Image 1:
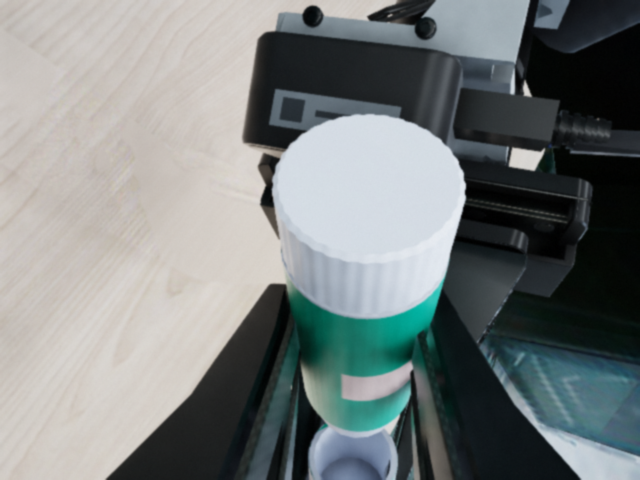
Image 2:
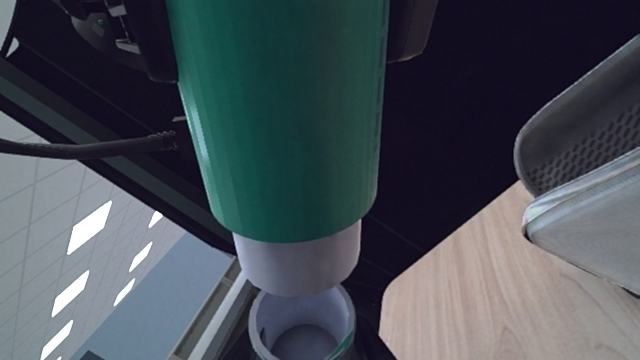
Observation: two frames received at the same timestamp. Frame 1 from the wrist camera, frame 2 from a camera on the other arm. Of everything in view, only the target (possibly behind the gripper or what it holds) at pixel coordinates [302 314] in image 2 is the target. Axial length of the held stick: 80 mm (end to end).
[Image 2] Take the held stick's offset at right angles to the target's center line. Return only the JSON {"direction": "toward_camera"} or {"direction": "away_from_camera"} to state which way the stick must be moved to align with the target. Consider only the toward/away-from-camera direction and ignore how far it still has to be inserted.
{"direction": "away_from_camera"}
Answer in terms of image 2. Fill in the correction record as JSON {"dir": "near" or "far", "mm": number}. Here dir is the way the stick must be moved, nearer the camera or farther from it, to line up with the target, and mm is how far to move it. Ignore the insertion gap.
{"dir": "far", "mm": 2.8}
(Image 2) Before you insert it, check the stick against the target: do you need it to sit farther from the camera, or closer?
Farther
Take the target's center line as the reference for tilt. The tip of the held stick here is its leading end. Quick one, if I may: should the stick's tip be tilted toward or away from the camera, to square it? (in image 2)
Away
